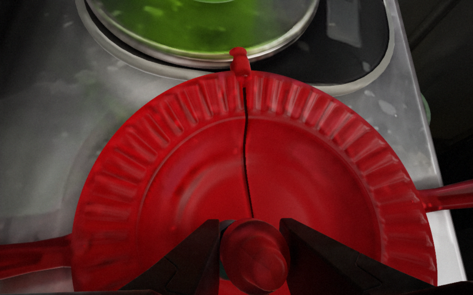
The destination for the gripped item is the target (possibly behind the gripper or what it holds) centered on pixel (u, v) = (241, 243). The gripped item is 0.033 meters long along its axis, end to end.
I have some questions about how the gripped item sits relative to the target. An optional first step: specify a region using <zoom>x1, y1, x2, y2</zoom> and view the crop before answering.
<zoom>200, 185, 310, 295</zoom>
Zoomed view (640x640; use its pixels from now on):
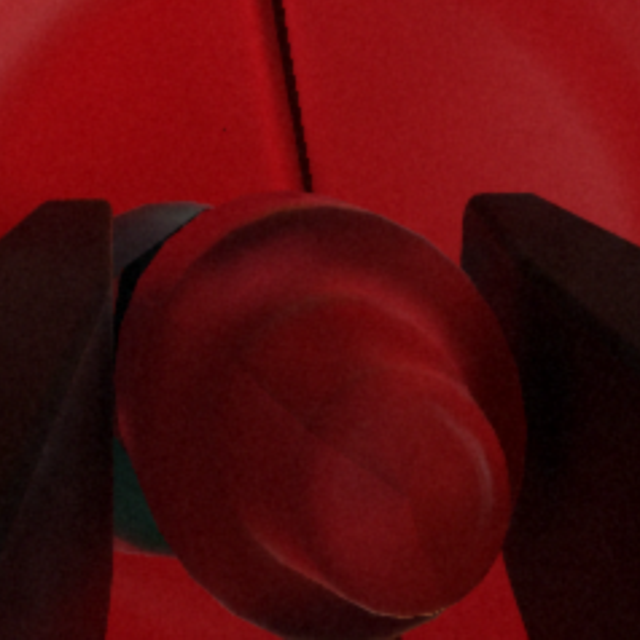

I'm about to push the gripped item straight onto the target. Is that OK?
Not yet. Swing the gripped item's tail end 5° right and 12° up in the image, pivoting on its leading end. Move the gripped item 2.0 mm left and 2.5 mm up in the image. Then push it straight on.

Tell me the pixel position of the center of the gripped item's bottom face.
(288, 378)

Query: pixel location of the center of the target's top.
(239, 342)

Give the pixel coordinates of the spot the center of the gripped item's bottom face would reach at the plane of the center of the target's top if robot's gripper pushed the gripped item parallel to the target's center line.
(272, 385)
